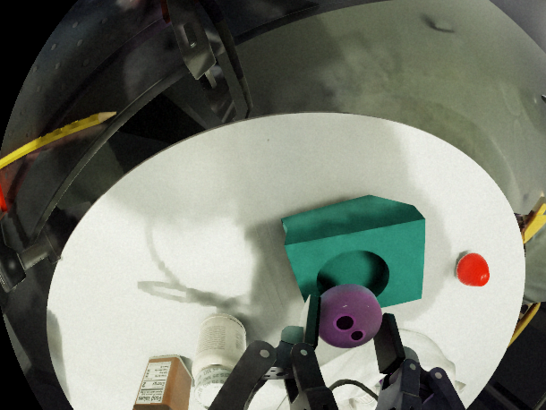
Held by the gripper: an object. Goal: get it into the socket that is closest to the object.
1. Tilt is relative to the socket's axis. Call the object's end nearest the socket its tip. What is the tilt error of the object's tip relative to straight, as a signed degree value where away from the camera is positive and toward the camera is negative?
+14°
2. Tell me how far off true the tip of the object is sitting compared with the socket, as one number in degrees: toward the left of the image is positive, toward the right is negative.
4°
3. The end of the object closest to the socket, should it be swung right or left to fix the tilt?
It should be swung right.
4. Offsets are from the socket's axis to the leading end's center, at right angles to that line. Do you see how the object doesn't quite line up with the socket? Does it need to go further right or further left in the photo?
It needs to go further right.
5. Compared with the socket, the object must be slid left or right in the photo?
Right
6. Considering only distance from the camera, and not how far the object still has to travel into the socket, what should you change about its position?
Move it closer to the camera
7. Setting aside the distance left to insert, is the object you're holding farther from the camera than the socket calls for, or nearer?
Farther
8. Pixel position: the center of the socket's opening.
(353, 280)
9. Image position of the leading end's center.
(345, 311)
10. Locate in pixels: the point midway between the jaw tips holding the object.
(348, 310)
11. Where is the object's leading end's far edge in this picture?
(350, 335)
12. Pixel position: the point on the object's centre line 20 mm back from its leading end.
(350, 329)
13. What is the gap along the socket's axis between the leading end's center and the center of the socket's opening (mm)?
13.7 mm
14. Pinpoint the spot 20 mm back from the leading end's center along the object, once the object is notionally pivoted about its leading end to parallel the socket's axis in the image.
(348, 334)
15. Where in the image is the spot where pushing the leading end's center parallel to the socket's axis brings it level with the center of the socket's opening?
(343, 297)
